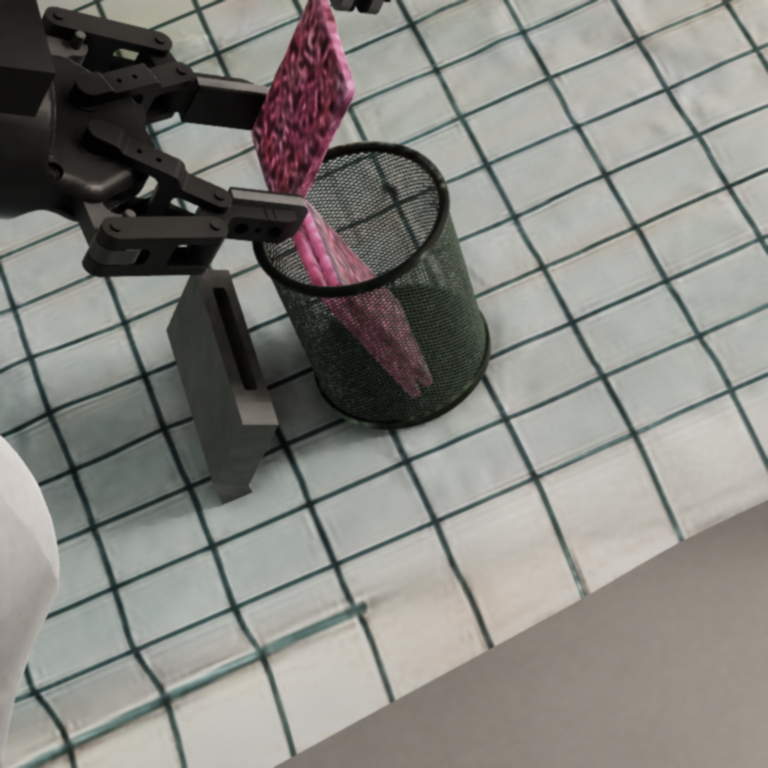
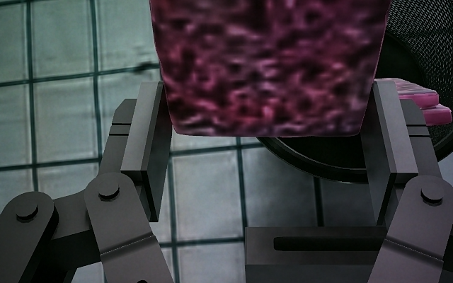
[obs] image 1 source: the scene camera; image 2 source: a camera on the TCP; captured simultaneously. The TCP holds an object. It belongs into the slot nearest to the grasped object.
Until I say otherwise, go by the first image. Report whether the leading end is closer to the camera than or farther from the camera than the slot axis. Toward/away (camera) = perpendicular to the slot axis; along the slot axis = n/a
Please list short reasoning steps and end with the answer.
The first image: leading end at x=269, y=183, slot at x=234, y=338
The second image: leading end at x=266, y=133, slot at x=349, y=243
Let g be the gap along the axis, d the offset away from the first image's camera, and s the offset to the right in the first image
s ≈ -14.6 mm
In the first image it looks 69.0 mm out along the axis: 0.72 g + 0.69 d + 0.01 s = 69.0
In the second image it looks -33.0 mm across the axis (right is positive): -0.97 d + 0.24 s = -33.0
Solving: g = 66.9 mm, d = 30.4 mm
Answer: Farther
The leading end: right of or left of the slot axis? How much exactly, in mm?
Left, 14.6 mm
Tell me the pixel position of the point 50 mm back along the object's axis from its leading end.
x=304, y=104
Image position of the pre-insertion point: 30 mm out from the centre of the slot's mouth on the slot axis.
x=255, y=293
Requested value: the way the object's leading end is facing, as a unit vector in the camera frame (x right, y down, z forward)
[-0.33, 0.64, 0.69]
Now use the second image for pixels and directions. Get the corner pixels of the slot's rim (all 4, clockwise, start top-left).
x=273, y=236, x=424, y=236, x=427, y=251, x=273, y=251
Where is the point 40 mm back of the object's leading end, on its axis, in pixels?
x=268, y=36
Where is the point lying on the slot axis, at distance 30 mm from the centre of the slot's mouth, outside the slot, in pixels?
x=358, y=203
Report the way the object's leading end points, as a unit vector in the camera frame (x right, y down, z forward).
[0.05, 0.63, 0.78]
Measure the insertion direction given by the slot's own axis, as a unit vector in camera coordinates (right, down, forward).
[0.06, 0.63, 0.77]
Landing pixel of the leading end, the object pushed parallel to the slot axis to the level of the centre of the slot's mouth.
x=266, y=235
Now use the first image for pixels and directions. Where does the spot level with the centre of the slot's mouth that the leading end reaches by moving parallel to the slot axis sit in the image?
x=224, y=283
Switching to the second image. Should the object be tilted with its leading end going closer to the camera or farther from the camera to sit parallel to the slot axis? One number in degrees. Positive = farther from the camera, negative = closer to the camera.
0
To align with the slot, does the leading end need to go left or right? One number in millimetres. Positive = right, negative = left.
33.7
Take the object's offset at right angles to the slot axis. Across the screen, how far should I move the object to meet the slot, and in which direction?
33.7 mm to the right
